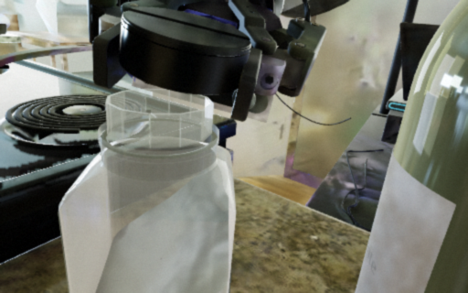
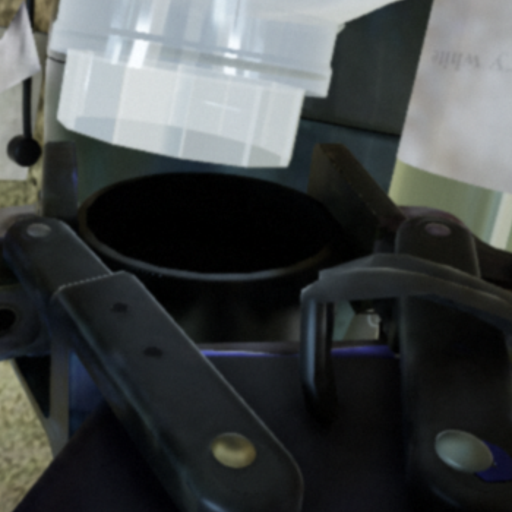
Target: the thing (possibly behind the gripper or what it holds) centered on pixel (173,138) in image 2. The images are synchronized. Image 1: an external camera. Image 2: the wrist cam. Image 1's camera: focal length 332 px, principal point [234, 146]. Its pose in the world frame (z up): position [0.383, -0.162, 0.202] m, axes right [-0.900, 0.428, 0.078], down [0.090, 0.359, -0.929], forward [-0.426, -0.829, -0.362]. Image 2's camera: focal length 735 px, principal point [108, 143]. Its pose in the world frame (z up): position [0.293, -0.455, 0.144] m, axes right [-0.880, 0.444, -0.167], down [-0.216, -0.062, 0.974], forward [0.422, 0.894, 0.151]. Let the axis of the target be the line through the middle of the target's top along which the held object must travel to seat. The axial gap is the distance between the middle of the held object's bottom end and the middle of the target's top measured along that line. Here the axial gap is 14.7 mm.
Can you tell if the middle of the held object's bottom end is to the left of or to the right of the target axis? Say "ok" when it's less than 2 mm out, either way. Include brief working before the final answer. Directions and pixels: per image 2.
Leading end at [206, 216], target at [173, 138]
Gap along the axis ≈ 14.7 mm
Pushed straight on, it lands at [219, 147]
Its miss has a component of 47.3 px to the right
Scale that way ≈ 4.88 px/mm
Offset = 47.3 / 4.88 = 9.7 mm
Answer: Right

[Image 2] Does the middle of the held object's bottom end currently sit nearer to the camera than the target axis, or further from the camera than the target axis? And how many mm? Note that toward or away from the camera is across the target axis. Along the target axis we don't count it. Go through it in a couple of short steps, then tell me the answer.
Leading end at [206, 216], target at [173, 138]
Gap along the axis ≈ 14.7 mm
Pushed straight on, it lands at [219, 147]
Its miss has a component of 0.3 px nearer to the camera
Scale that way ≈ 0.63 px/mm
Offset = 0.3 / 0.63 = 0.5 mm
Answer: Nearer, 0.5 mm

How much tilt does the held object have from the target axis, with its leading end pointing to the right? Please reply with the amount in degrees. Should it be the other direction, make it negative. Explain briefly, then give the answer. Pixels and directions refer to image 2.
Leading end at [206, 216]
10 mm back along its center line: [204, 259]
If it were straight, that would be at [197, 262]
The difference has a component of 6.6 px to the right
At about 4.78 px/mm, that's 6.6 / 4.78 = 1.4 mm
Its back end leans asin(1.4 / 10) = 8° that way, so its leading end points to the left
Answer: -8

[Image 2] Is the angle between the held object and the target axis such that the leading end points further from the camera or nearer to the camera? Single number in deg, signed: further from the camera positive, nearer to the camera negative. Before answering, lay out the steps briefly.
Leading end at [206, 216]
10 mm back along its center line: [204, 259]
If it were straight, that would be at [197, 262]
The difference has a component of 2.4 px further from the camera
At about 1.35 px/mm, that's 2.4 / 1.35 = 1.8 mm
Its back end leans asin(1.8 / 10) = 10° that way, so its leading end points nearer to the camera
Answer: -10
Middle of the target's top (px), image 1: [160, 99]
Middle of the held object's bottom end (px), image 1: [182, 68]
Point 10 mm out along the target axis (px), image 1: [160, 78]
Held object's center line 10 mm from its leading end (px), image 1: [186, 47]
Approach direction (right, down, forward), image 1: [-0.08, 0.93, 0.36]
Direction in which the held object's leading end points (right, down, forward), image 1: [-0.24, 0.83, 0.50]
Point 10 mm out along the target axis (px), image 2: [164, 185]
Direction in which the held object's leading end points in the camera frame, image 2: [0.00, -0.95, -0.31]
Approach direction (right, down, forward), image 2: [0.17, -0.97, -0.15]
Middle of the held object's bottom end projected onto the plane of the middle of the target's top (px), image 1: [181, 100]
